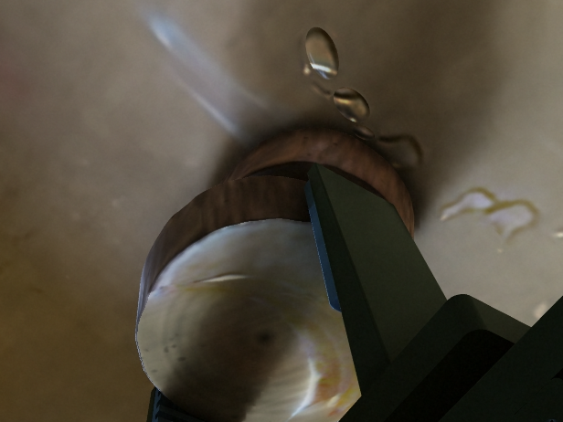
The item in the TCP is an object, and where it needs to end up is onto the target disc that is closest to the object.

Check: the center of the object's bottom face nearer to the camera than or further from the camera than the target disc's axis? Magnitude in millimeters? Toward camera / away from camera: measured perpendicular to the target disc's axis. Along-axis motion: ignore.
3.2 mm further

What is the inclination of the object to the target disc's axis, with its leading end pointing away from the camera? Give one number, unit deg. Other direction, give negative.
5

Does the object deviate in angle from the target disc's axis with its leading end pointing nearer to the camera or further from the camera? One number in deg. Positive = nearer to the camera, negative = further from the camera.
-5

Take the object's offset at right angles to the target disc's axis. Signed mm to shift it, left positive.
-2.0 mm

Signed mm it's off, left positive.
2.0 mm
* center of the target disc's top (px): (289, 258)
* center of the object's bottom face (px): (271, 288)
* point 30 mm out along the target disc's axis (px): (264, 334)
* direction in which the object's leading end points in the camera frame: [-0.04, -0.50, 0.86]
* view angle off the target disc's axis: 41°
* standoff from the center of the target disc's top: 10.8 mm
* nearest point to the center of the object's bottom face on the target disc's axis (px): (281, 283)
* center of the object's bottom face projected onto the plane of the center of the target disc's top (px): (280, 264)
